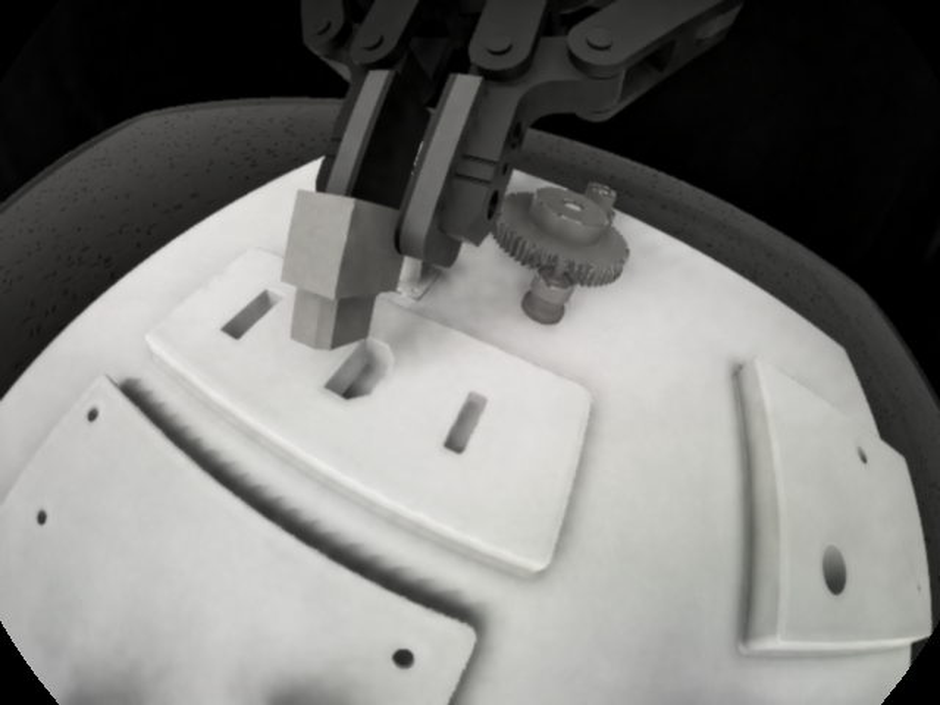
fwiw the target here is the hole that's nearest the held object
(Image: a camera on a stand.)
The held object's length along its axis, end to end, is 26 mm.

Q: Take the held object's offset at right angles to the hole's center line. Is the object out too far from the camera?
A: No

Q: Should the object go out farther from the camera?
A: Yes

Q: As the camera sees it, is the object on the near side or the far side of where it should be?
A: the near side

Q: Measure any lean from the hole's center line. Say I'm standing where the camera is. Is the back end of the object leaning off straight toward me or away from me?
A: Away

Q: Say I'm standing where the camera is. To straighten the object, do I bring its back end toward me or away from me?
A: Toward

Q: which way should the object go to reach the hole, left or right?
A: right

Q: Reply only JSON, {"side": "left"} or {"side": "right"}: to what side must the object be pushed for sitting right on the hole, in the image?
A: {"side": "right"}

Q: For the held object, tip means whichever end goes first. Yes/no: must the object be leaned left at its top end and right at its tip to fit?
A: yes

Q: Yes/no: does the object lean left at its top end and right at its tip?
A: no
